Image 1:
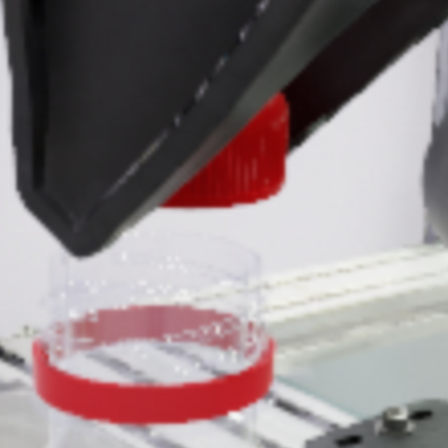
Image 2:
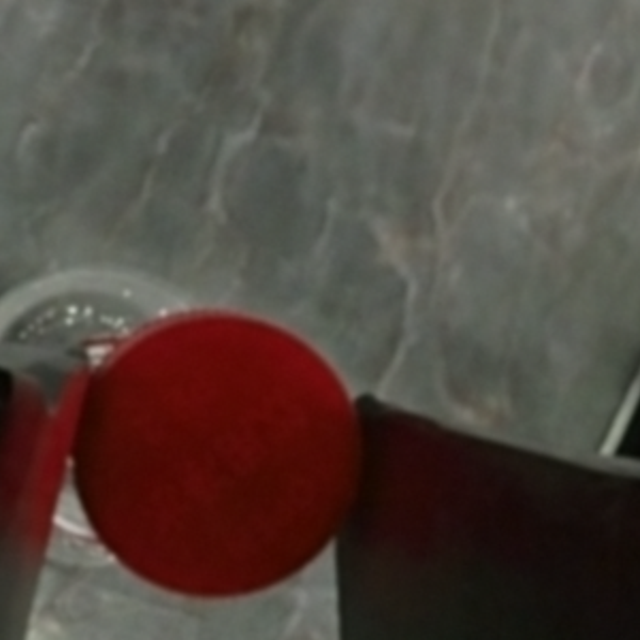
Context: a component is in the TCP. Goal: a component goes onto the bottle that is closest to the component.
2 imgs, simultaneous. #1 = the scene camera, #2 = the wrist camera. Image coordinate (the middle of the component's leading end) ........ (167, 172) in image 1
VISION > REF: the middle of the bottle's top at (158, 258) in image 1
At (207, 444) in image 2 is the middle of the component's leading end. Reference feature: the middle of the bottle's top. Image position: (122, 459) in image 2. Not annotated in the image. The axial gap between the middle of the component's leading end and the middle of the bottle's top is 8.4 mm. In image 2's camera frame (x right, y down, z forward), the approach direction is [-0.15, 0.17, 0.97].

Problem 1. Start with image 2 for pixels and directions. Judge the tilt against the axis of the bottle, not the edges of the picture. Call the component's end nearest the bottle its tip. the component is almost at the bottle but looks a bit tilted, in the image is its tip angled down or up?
its tip is angled up.
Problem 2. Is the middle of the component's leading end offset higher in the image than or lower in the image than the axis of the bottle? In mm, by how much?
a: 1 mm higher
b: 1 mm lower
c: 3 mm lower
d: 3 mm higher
d
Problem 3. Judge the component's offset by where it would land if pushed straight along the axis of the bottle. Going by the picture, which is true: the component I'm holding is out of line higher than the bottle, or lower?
higher
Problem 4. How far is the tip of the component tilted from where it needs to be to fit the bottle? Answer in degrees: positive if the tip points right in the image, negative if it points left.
+2°
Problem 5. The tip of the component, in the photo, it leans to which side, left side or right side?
right
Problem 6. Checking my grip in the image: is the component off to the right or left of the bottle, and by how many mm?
Right, 8 mm
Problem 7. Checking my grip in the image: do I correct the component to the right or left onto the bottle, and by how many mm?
Left, 8 mm
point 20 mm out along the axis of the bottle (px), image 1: (161, 92)
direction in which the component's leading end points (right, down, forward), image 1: [-0.15, 0.94, 0.31]
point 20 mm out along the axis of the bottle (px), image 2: (137, 486)
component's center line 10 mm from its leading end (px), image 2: (221, 461)
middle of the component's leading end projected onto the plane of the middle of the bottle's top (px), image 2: (195, 436)
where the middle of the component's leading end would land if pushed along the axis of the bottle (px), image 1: (166, 237)
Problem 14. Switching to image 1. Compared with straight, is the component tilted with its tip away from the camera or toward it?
It's tilted with its tip away from the camera.
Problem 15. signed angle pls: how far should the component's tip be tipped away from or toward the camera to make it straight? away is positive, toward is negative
-3°
